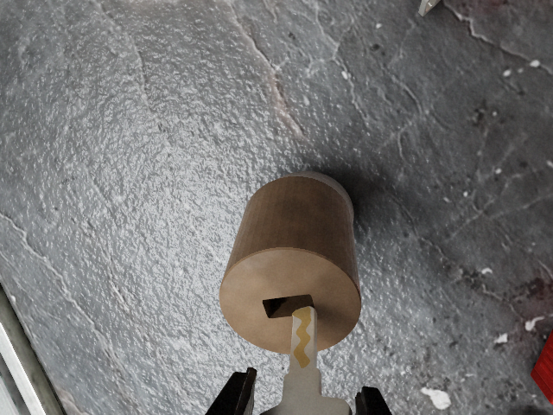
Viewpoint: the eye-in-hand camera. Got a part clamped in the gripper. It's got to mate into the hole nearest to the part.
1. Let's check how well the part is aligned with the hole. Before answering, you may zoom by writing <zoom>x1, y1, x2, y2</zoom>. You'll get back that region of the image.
<zoom>220, 270, 360, 410</zoom>
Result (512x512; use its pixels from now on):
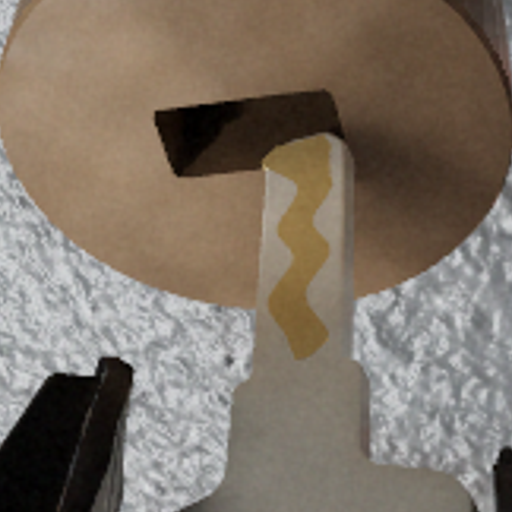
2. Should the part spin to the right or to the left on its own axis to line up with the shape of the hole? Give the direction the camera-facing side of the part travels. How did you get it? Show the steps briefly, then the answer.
Across its leading end, its midline runs from (269, 155) to (347, 135)
Matched to the hole, that would run from (267, 150) to (349, 140)
So it's rolled about 10° to the left
Final answer: right
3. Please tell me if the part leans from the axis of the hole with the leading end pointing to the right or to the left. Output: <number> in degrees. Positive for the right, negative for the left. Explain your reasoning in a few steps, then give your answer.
Leading end at (308, 145)
30 mm back along its center line: (293, 477)
If it were straight, that would be at (290, 477)
The difference has a component of 3.5 px to the right
At about 15.44 px/mm, that's 3.5 / 15.44 = 0.2 mm
Its tail end leans asin(0.2 / 30) = 0° that way
Final answer: 0
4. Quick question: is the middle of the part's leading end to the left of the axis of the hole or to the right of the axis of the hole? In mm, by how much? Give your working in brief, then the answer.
Leading end at (308, 145), hole at (250, 134)
Gap along the axis ≈ 0.9 mm
Pushed straight in, it lands at (308, 137)
Its miss has a component of 58.1 px to the right
Scale that way ≈ 12.07 px/mm
Offset = 58.1 / 12.07 = 4.8 mm
Final answer: 4.8 mm right
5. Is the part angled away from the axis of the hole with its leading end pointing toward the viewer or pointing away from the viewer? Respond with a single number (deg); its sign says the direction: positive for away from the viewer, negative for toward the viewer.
0
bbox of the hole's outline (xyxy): [150, 87, 351, 179]
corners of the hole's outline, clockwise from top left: (150, 110), (330, 87), (351, 159), (175, 179)
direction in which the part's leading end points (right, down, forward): [0.09, -0.50, 0.86]
